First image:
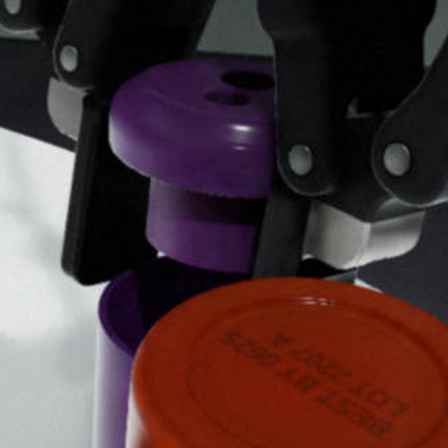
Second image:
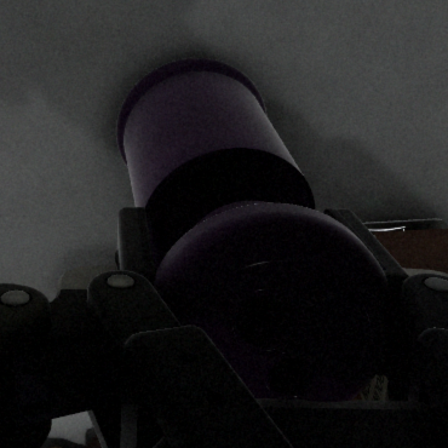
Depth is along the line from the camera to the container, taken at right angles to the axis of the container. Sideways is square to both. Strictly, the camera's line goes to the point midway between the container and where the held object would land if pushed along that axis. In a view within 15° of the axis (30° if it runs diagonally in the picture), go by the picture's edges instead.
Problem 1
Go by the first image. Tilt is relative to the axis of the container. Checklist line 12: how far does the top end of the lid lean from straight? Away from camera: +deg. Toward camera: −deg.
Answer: 8°
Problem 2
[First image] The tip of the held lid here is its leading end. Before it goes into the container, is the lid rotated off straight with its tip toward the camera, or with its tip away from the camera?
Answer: It's rotated with its tip toward the camera.
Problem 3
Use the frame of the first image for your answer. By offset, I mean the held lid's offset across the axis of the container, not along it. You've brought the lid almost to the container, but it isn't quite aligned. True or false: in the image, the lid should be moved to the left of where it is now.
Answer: True
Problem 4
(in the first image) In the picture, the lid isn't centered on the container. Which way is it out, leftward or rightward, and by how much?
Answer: Rightward, 1.5 mm
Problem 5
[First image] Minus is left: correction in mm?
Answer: -1.5 mm
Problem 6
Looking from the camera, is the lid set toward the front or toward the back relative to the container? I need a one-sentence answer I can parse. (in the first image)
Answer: It is set toward the back.
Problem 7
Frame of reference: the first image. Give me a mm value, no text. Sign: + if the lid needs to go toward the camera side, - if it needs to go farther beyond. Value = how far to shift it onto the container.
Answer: 1.1
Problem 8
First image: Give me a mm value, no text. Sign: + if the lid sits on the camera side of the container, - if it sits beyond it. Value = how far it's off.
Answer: -1.1
